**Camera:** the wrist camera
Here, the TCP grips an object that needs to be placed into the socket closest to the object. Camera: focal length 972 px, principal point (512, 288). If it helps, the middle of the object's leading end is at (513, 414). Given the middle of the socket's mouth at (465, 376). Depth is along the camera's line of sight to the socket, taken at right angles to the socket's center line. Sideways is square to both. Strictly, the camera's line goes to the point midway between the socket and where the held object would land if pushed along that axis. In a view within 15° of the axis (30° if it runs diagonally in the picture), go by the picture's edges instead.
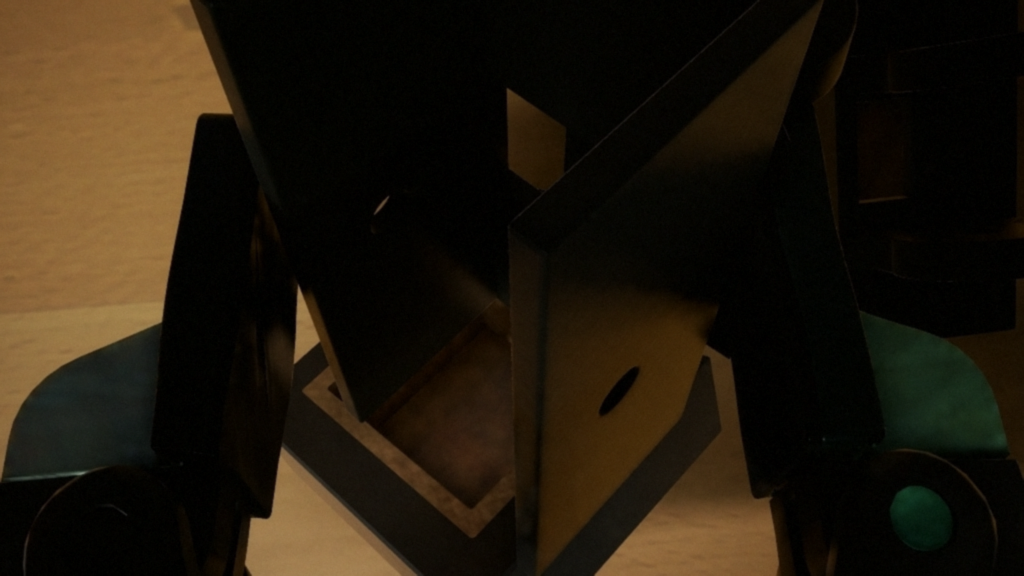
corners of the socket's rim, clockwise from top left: (326, 388), (460, 266), (614, 362), (471, 510)
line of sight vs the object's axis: 23.8°
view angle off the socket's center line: 39.2°
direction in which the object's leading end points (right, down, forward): [0.02, 0.52, 0.85]
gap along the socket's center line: 10 mm
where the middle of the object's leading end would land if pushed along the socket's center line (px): (530, 451)
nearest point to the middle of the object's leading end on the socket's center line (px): (447, 338)
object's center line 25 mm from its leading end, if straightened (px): (463, 302)

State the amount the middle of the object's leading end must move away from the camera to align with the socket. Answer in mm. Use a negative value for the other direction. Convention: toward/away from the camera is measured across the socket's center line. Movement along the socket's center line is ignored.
18

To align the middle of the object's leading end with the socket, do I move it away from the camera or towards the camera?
away

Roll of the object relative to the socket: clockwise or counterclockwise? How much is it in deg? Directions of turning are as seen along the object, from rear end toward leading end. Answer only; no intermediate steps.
1.4° counterclockwise

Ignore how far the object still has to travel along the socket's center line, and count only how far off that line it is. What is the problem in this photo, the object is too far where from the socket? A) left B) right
B

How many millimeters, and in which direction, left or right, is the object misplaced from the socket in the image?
4 mm, right

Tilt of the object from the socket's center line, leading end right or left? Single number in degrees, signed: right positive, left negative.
-8.4

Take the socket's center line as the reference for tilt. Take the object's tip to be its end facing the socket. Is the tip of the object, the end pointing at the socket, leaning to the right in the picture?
No

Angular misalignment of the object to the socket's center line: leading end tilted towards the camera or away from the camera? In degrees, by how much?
13.9° away

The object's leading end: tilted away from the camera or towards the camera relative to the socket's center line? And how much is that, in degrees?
13.9° away
